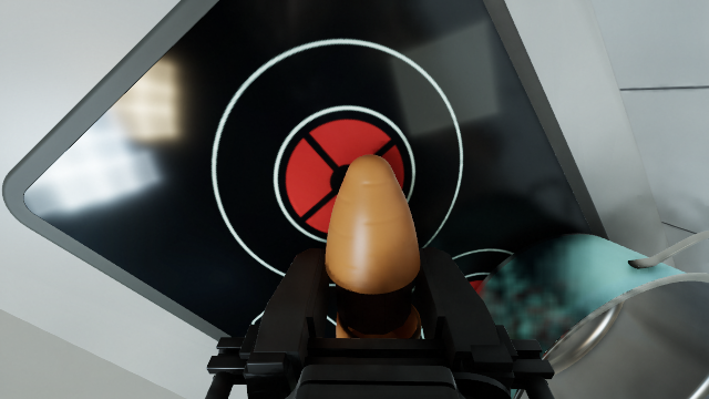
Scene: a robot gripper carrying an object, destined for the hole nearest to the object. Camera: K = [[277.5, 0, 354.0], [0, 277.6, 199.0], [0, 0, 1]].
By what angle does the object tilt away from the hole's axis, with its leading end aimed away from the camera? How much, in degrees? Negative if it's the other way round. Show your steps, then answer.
Leading end at (374, 305)
50 mm back along its center line: (371, 199)
If it were straight, that would be at (386, 196)
The difference has a component of 3.3 px closer to the camera
At about 0.82 px/mm, that's 3.3 / 0.82 = 4.0 mm
Its tail end leans asin(4.0 / 50) = 5° that way, so its leading end points farther from the camera
So: 5
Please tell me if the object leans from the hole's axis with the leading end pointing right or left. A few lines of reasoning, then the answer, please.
Leading end at (374, 305)
50 mm back along its center line: (371, 199)
If it were straight, that would be at (386, 196)
The difference has a component of 15.0 px left
At about 2.68 px/mm, that's 15.0 / 2.68 = 5.6 mm
Its tail end leans asin(5.6 / 50) = 6° that way, so its leading end points right
So: right
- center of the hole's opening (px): (379, 314)
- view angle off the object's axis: 47 degrees
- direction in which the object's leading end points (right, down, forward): [0.05, 0.93, 0.38]
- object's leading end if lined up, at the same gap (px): (380, 305)
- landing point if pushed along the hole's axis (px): (373, 314)
